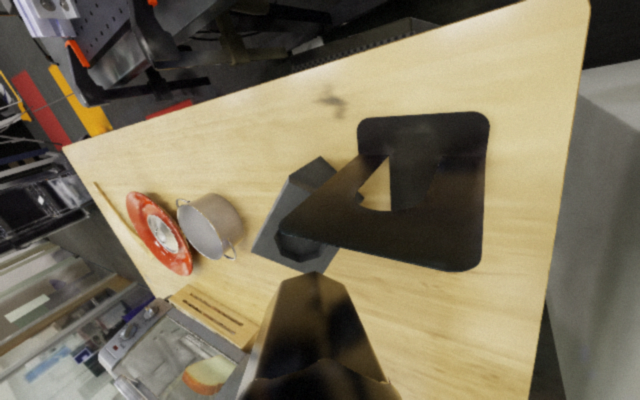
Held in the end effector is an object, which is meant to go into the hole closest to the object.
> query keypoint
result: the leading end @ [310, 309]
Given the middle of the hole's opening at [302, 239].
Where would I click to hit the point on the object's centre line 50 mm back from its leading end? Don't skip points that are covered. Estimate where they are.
[313, 378]
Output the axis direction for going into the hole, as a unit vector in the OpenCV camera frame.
[-0.10, -0.36, 0.93]
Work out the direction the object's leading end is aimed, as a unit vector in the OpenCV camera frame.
[-0.07, -0.19, 0.98]
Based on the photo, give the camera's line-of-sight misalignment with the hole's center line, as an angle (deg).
30°
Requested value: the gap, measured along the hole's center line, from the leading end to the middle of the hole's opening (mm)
105.6 mm
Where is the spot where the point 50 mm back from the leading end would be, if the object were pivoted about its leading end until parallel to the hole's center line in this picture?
[317, 392]
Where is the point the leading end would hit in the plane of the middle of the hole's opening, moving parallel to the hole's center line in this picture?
[303, 231]
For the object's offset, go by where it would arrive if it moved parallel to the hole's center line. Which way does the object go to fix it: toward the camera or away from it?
Away from the camera, 8.6 mm.
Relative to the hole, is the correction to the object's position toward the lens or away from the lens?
Away from the lens
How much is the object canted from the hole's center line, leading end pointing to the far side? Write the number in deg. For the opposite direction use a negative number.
+10
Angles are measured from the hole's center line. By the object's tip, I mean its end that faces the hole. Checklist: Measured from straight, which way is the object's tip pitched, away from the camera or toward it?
The tip is pitched 10° away from the camera.
